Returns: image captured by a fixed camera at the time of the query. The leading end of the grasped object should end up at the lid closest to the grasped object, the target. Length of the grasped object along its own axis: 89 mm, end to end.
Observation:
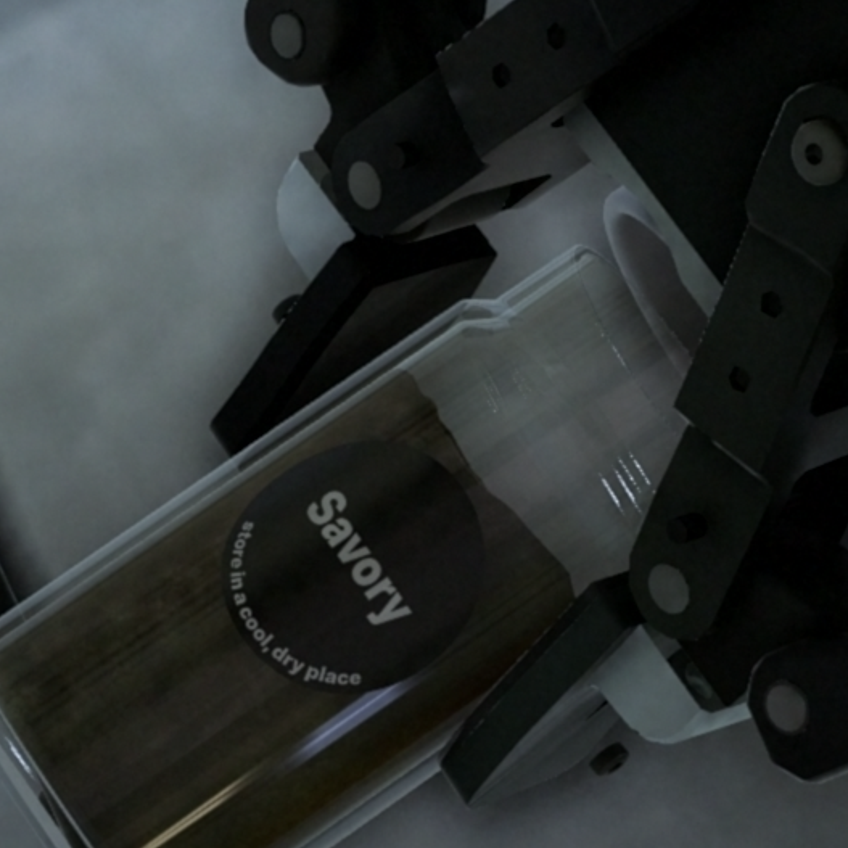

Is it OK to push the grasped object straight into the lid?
Yes. It's lined up and straight, so push it straight in.

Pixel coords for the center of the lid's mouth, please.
(709, 356)

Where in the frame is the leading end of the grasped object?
(669, 380)

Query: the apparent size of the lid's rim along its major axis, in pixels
339 px

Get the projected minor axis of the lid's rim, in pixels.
67 px

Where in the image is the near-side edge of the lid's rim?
(738, 336)

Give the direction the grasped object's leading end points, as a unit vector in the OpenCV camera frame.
[0.82, -0.56, 0.11]

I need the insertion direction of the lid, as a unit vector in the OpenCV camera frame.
[0.83, -0.55, 0.11]

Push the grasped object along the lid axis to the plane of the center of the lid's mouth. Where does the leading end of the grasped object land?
(708, 354)

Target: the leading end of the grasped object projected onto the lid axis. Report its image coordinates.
(670, 382)

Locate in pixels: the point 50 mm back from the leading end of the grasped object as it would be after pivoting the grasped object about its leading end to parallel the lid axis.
(315, 617)

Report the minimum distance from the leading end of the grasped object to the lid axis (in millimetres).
0 mm
